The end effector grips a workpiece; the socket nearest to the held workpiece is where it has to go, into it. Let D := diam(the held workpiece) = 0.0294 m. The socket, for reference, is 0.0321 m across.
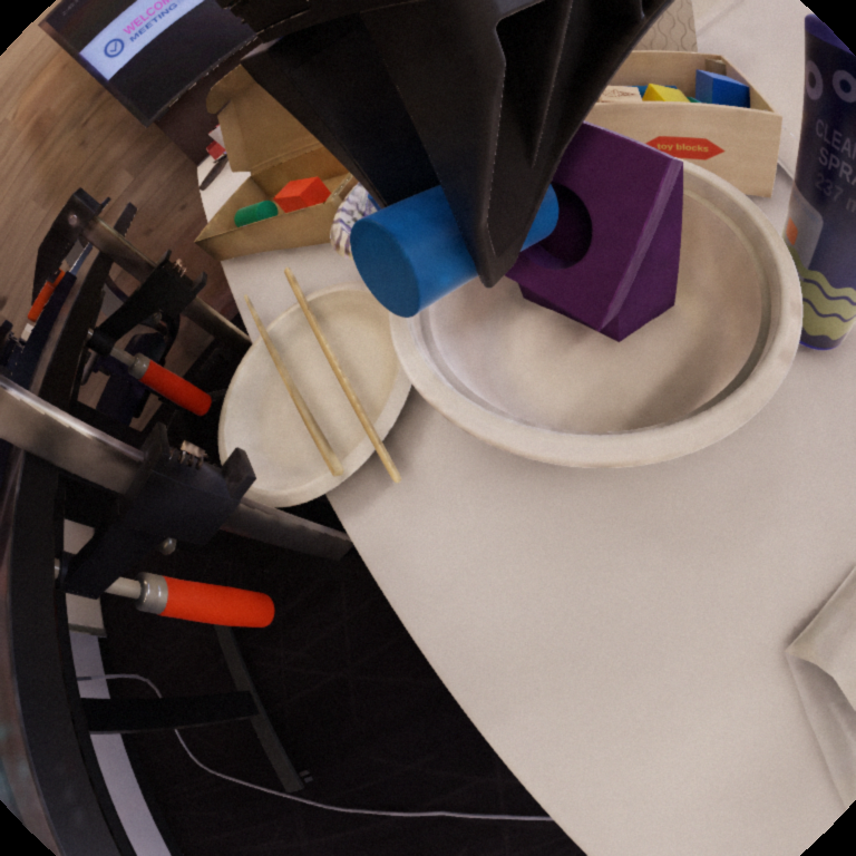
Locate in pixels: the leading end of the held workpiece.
[522, 201]
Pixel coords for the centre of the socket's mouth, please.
[549, 225]
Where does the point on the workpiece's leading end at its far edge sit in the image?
[494, 209]
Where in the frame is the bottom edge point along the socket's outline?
[561, 269]
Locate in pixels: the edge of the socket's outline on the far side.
[512, 234]
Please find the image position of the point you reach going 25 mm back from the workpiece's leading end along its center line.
[472, 223]
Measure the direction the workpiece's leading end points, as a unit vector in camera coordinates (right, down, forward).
[0.74, -0.60, 0.31]
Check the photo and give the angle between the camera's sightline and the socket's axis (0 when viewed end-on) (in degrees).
29.0
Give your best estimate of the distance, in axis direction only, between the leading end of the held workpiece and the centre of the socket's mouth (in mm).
5.0
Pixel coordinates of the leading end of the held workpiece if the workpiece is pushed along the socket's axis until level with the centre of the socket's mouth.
[530, 199]
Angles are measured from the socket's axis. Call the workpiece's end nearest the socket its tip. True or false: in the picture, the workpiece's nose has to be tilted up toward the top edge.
False
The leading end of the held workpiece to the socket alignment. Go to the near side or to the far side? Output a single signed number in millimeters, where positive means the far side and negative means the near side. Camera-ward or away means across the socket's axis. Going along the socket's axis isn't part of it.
-4.2
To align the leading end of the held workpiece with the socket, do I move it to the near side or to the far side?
near side
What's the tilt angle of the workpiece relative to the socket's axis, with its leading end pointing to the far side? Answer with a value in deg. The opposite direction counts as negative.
-10.4
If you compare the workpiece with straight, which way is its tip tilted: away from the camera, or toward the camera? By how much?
Toward the camera, 10.4 degrees
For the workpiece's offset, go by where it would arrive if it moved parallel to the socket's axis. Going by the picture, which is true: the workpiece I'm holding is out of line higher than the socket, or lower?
higher
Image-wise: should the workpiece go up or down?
Down
